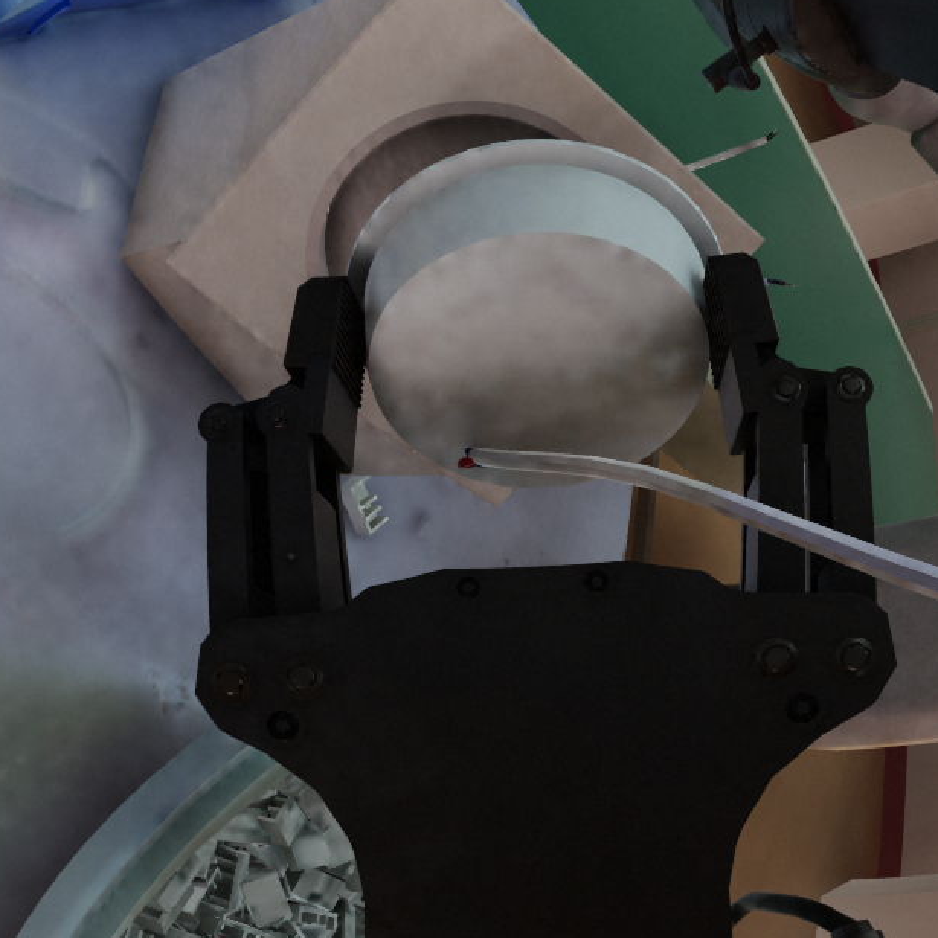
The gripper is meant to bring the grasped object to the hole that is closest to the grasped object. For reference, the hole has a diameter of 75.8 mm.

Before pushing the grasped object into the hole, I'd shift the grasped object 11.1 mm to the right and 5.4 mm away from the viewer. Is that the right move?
No. That move goes the wrong way. Tilt the grasped object's tail end 7 degrees to the right and 11 degrees toward the viewer, pivoting on its leading end. Move the grasped object 11.1 mm to the left and 5.4 mm away from the viewer. Then guide it straight in.

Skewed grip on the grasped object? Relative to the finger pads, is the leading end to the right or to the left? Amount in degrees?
1 degree left

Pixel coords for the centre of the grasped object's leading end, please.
(536, 310)

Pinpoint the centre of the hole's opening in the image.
(473, 265)

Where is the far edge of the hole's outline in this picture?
(504, 394)

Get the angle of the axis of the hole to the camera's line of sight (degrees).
21

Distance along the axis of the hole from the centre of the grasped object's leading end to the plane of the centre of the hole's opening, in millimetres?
45.0 mm

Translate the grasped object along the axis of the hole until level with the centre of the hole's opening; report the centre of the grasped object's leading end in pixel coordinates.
(513, 235)

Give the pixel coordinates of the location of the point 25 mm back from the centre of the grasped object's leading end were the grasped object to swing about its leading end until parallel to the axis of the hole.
(555, 370)
